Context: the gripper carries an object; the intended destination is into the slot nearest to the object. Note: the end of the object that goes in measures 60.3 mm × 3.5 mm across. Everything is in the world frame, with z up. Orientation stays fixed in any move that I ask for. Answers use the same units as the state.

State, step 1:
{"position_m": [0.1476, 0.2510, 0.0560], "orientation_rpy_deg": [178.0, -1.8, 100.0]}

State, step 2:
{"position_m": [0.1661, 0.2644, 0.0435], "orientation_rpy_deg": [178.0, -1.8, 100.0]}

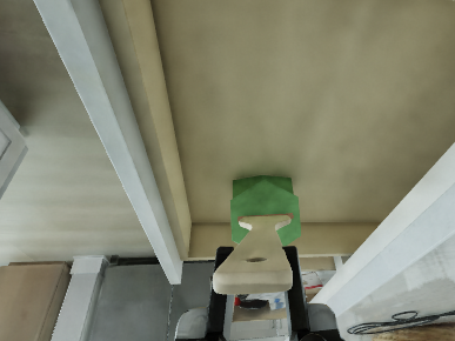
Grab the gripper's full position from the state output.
[0.1661, 0.2644, 0.0435]
